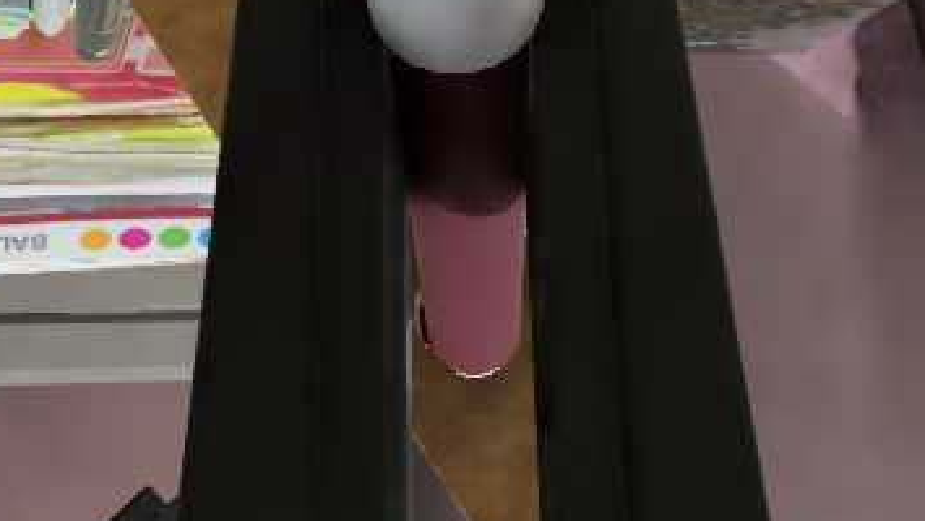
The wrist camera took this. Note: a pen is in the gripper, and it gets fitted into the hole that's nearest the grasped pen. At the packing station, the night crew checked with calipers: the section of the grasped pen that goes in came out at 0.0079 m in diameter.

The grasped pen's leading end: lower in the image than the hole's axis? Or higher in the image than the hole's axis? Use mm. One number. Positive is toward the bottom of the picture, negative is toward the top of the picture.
+3.3
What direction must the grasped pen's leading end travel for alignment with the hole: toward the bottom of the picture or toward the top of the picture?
up
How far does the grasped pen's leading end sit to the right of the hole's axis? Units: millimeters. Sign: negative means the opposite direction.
+1.0
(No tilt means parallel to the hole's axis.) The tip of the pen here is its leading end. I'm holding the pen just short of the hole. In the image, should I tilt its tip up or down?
Up
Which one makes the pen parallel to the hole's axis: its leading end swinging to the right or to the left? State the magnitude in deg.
left, 1°
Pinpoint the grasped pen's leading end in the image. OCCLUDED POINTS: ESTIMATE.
(475, 347)
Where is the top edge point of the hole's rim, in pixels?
(463, 261)
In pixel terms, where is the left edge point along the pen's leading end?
(439, 347)
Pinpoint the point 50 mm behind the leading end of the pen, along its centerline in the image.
(461, 100)
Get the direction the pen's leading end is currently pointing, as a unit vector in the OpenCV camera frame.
[0.05, 0.35, 0.94]
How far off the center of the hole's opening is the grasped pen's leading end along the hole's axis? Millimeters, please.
Unclear from nearly end-on: about 0 to 11 mm. A side view would help.
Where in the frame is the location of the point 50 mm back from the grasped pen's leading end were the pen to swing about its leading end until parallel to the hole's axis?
(476, 319)
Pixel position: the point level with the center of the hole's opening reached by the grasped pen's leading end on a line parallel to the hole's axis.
(475, 347)
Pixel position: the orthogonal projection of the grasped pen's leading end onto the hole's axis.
(463, 310)
